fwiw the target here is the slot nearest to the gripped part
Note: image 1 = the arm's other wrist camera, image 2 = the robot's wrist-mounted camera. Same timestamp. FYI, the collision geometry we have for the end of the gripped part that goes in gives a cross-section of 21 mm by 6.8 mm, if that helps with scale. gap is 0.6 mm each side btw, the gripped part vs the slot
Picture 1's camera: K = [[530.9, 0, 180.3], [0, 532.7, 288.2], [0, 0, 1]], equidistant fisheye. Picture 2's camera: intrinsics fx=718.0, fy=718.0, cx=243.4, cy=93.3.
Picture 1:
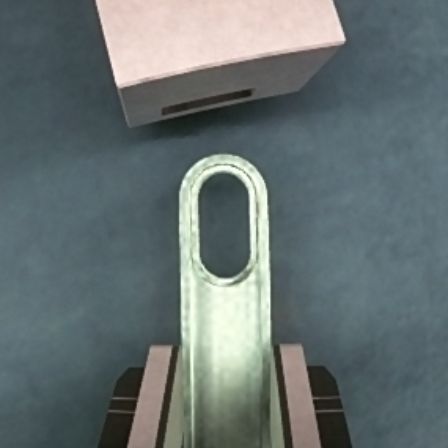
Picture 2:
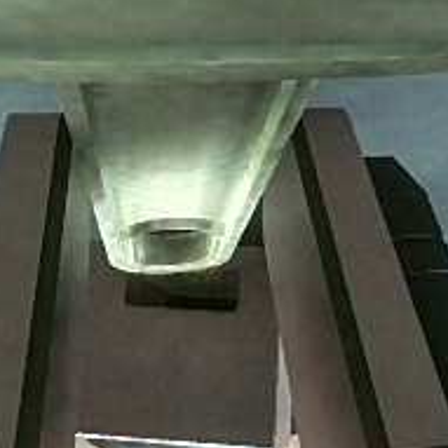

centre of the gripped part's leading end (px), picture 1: [222, 155]
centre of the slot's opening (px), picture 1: [208, 101]
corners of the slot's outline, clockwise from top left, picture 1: [161, 108], [257, 87], [251, 96], [161, 116]
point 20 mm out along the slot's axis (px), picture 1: [229, 184]
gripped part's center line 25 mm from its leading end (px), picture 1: [224, 261]
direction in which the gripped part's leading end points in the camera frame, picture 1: [-0.03, -0.99, -0.12]
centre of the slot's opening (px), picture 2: [182, 287]
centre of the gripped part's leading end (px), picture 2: [169, 255]
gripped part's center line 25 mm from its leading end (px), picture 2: [172, 217]
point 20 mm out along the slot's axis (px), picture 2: [160, 266]
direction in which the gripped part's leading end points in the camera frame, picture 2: [-0.12, 0.43, 0.90]
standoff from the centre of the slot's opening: 13 mm
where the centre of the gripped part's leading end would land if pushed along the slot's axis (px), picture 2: [181, 269]
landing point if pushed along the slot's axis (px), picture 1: [208, 104]

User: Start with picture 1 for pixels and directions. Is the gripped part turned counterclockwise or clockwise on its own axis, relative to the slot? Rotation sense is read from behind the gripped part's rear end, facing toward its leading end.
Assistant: counterclockwise

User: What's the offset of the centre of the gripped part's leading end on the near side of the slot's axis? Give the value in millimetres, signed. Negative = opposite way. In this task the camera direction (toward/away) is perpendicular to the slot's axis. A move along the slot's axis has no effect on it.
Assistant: -4

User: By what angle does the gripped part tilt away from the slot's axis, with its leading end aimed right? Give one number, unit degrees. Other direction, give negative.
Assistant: 13

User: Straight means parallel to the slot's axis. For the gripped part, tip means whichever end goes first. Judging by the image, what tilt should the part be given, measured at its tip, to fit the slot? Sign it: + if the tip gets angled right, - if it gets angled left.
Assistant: -13°

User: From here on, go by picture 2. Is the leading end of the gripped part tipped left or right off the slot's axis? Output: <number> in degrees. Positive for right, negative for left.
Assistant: -12

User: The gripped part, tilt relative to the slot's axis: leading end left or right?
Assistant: left
